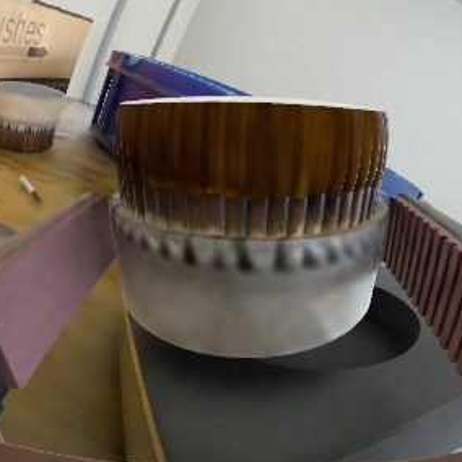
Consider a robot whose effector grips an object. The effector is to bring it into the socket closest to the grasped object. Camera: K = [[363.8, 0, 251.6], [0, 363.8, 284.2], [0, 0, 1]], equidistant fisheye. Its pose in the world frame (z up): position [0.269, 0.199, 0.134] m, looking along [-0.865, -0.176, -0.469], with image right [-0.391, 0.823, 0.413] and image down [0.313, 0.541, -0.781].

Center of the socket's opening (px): (308, 306)
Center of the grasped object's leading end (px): (246, 276)
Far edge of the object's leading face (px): (257, 230)
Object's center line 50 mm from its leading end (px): (251, 121)
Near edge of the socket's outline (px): (315, 370)
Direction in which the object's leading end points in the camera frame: [-0.03, 0.86, 0.51]
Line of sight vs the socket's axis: 66°
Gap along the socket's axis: 14.4 mm
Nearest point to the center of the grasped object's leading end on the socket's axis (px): (312, 269)
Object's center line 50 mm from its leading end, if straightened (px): (252, 121)
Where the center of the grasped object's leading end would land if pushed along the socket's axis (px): (245, 315)
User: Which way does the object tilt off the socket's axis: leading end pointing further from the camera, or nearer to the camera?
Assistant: Further
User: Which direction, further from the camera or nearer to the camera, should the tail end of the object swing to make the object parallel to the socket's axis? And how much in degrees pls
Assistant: Further, 10°
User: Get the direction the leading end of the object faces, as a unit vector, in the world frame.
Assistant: [-0.16, 0.35, -0.92]
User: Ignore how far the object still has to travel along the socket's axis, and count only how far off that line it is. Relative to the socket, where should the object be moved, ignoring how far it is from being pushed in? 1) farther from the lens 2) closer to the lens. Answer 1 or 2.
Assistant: 1
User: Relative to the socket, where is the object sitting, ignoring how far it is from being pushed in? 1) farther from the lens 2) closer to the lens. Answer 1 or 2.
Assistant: 2
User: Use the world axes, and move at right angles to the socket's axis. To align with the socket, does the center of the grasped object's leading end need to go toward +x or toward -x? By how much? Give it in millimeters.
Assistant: -x, 17.7 mm
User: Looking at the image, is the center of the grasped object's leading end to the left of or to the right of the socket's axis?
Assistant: Left
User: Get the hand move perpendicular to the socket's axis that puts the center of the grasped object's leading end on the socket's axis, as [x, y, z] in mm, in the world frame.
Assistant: [-17.7, 16.2, 7.4]
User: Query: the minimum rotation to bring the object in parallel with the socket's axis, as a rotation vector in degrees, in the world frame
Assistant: [3, -8, -4]
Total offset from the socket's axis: 25.1 mm
